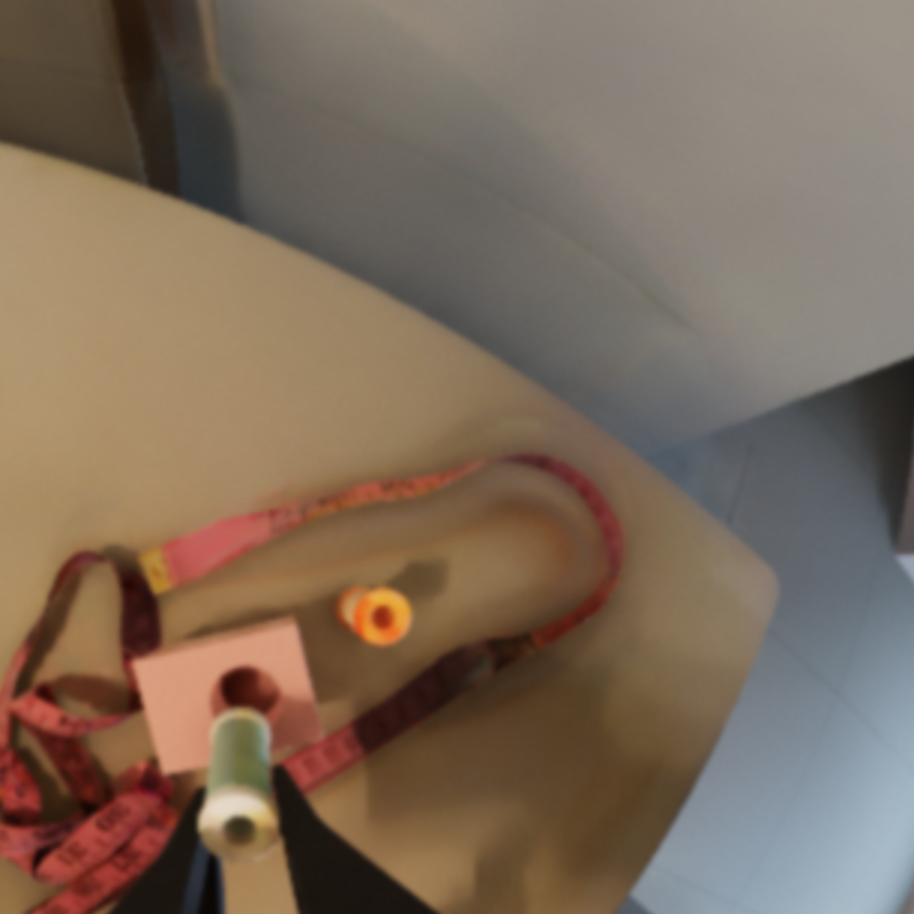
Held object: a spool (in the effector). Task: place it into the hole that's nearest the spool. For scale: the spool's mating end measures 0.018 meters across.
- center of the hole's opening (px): (245, 702)
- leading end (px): (240, 733)
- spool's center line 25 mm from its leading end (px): (240, 769)
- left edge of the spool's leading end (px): (210, 733)
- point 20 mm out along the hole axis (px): (241, 714)
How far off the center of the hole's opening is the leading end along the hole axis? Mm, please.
Hard to tell from nearly end-on: about 7 to 28 mm. A look from the side would help.
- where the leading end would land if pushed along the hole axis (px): (243, 724)
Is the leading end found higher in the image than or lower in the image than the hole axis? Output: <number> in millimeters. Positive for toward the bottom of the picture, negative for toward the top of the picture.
+7.5
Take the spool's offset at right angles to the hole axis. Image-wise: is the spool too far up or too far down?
Too far down
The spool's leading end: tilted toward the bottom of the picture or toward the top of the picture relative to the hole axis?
up
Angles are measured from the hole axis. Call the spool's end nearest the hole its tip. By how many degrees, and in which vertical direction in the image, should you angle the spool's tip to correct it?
9° down
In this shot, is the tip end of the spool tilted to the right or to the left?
It's tilted to the left.
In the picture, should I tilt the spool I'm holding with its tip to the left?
No
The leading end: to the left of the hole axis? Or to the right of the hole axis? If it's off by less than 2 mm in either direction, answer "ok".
ok
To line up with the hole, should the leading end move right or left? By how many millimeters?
0.9 mm right
